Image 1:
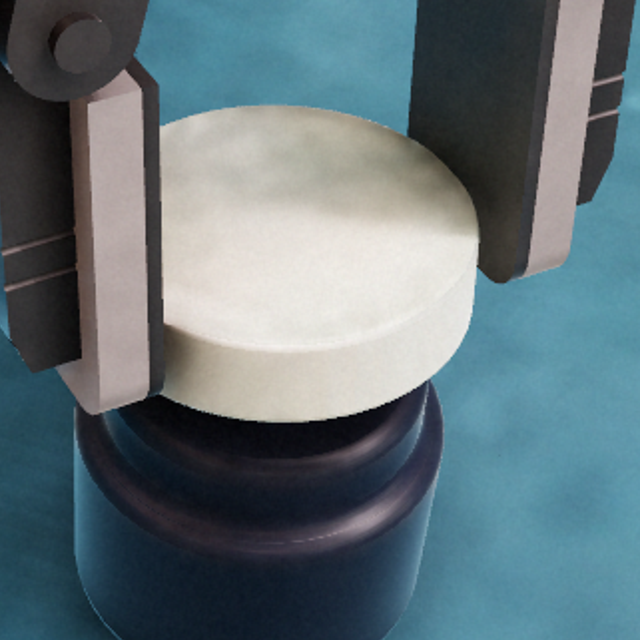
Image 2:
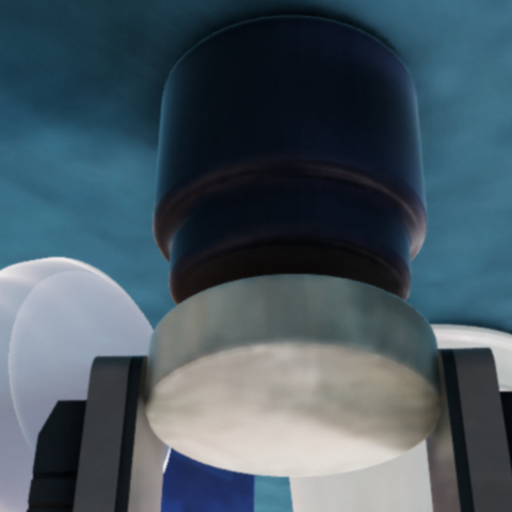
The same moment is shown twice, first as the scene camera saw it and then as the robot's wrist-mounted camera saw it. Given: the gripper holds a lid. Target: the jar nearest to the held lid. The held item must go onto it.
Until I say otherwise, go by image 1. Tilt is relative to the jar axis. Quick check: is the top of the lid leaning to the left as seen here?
Yes.
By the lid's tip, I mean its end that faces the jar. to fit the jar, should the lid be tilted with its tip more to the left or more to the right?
left
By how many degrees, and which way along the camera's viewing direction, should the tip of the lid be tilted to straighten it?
6° away from the camera
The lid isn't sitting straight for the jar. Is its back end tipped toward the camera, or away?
Away
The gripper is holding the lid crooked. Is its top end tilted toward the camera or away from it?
away
